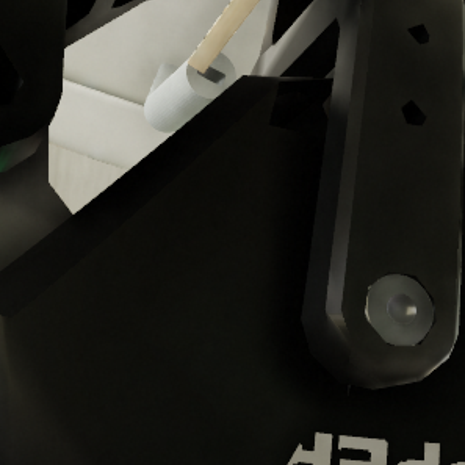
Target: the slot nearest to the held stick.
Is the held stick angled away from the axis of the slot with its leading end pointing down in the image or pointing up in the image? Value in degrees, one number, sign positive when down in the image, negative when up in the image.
12.2
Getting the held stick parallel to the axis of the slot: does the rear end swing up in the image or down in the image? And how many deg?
down, 12.2°
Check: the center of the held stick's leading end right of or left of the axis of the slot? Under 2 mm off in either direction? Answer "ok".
left
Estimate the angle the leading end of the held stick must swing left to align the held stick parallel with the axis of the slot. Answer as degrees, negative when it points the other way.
-1.9
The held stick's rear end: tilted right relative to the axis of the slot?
yes
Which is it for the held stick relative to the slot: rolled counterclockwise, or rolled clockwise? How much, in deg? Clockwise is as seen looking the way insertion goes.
clockwise, 6.1°
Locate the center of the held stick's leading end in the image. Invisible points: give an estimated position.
(196, 66)
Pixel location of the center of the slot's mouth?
(211, 74)
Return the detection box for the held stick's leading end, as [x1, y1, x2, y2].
[186, 59, 205, 73]
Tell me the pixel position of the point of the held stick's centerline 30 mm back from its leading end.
(236, 12)
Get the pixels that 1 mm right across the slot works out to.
3.5
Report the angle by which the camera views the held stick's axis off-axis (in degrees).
34.3°
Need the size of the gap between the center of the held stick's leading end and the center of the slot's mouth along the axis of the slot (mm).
4 mm
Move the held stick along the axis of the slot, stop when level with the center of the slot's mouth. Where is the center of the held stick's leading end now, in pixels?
(192, 70)
